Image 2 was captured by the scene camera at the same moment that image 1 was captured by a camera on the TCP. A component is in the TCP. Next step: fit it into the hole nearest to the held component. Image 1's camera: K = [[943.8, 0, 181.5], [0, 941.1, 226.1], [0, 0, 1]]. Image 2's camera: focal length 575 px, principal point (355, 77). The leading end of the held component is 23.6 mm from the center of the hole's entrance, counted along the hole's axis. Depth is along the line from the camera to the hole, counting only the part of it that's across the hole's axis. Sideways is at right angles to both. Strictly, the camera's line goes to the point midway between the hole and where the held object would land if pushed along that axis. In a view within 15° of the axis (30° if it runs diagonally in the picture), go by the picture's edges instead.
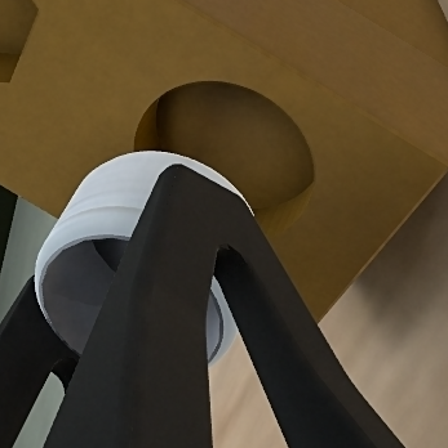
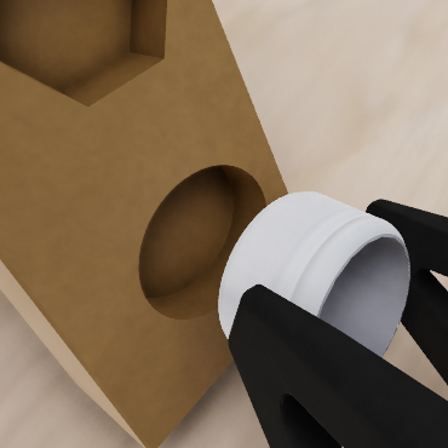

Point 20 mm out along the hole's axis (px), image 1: (189, 224)
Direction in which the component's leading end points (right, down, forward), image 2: [-0.78, -0.18, 0.60]
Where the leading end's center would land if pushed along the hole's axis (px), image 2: (205, 232)
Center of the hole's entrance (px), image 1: (221, 166)
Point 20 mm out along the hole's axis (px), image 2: (270, 270)
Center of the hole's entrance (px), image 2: (209, 241)
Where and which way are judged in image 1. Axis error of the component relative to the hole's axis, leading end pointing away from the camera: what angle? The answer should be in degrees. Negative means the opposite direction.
-1
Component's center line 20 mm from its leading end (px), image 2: (357, 309)
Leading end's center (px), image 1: (168, 227)
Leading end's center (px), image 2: (278, 267)
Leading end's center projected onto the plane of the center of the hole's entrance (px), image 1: (208, 158)
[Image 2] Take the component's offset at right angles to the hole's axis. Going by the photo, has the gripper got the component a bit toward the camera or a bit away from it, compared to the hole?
A bit toward the camera, 2.5 mm.
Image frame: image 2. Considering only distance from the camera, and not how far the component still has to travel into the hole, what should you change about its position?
Move it farther from the camera
